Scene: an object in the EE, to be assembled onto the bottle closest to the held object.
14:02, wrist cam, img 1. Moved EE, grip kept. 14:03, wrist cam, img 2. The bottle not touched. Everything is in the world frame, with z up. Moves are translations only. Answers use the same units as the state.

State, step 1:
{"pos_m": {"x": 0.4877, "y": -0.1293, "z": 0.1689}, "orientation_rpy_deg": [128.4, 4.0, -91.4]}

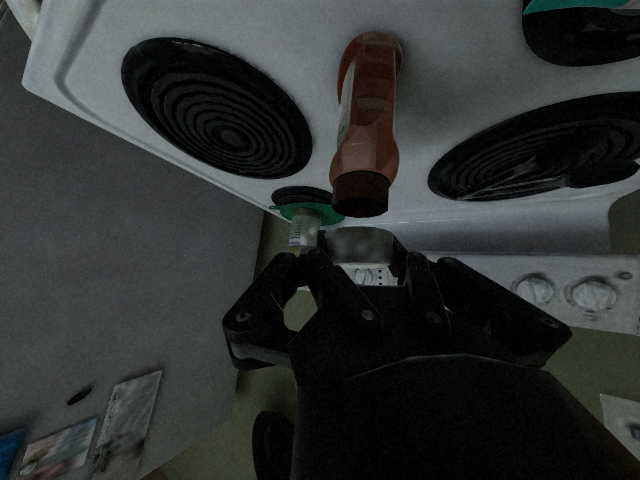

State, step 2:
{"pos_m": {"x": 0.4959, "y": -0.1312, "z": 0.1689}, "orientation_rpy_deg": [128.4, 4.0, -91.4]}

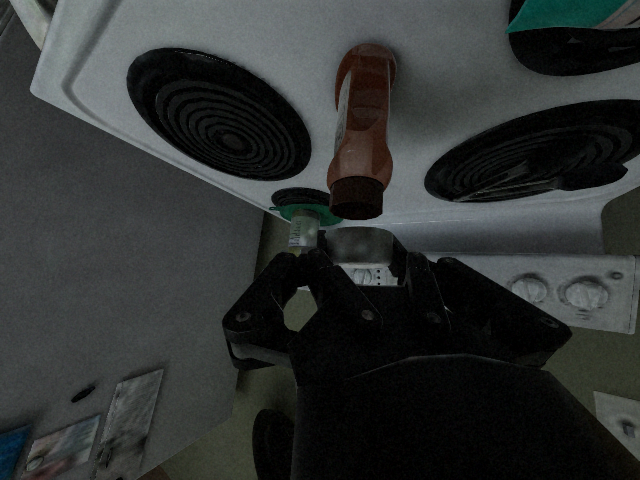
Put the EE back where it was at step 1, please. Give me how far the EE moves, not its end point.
{"x": -0.0082, "y": 0.0019, "z": 0.0000}
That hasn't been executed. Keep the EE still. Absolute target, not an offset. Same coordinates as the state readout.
{"x": 0.4959, "y": -0.1312, "z": 0.1689}
